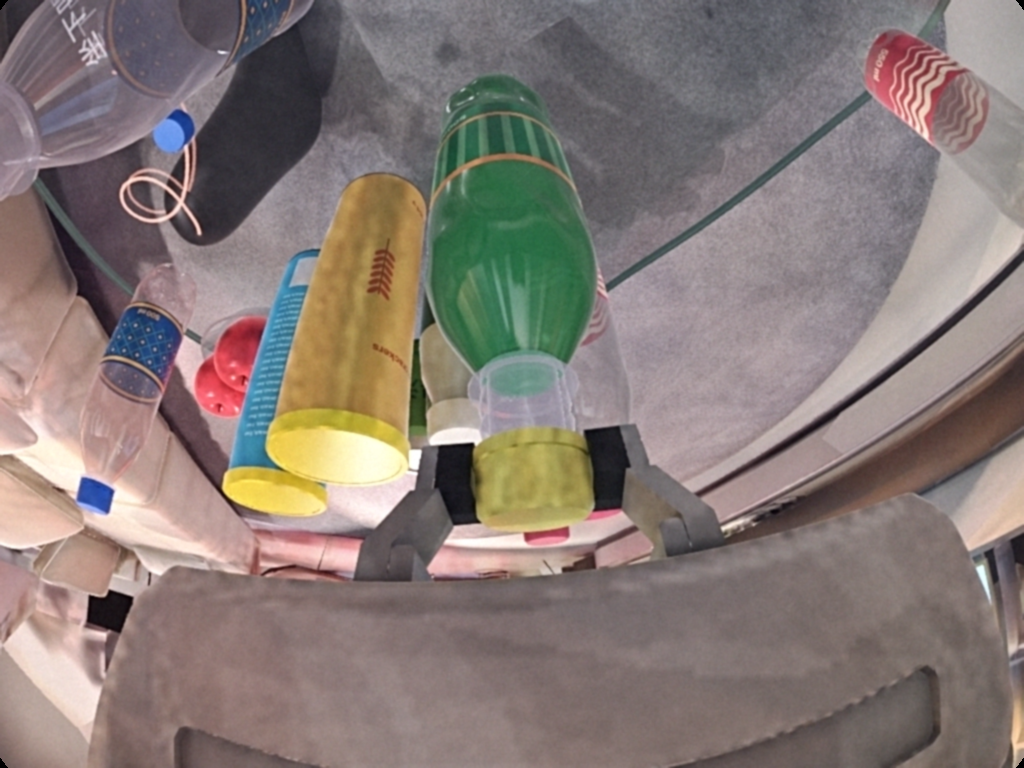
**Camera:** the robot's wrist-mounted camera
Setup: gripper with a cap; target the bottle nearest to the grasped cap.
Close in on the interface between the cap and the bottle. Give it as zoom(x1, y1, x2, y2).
zoom(440, 360, 640, 560)
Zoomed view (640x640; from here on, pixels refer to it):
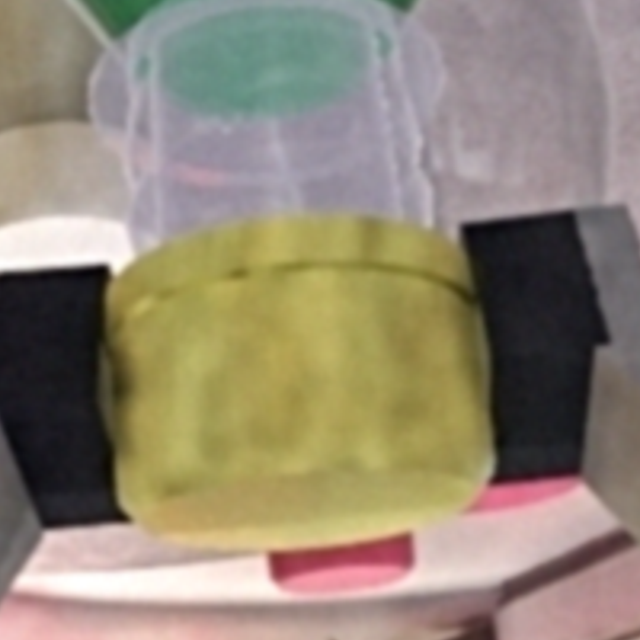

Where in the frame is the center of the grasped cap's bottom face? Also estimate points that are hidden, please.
(289, 292)

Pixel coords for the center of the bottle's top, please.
(284, 269)

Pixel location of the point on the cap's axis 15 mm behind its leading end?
(304, 462)

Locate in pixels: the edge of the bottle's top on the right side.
(431, 254)

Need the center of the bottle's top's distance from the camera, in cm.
12.2 cm

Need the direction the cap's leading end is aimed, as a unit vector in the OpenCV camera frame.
[-0.07, -0.85, 0.52]

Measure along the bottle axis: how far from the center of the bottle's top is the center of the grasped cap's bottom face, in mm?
3 mm

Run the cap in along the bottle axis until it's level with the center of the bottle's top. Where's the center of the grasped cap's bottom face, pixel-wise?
(286, 262)

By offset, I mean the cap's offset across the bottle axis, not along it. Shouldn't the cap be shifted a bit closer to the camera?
No
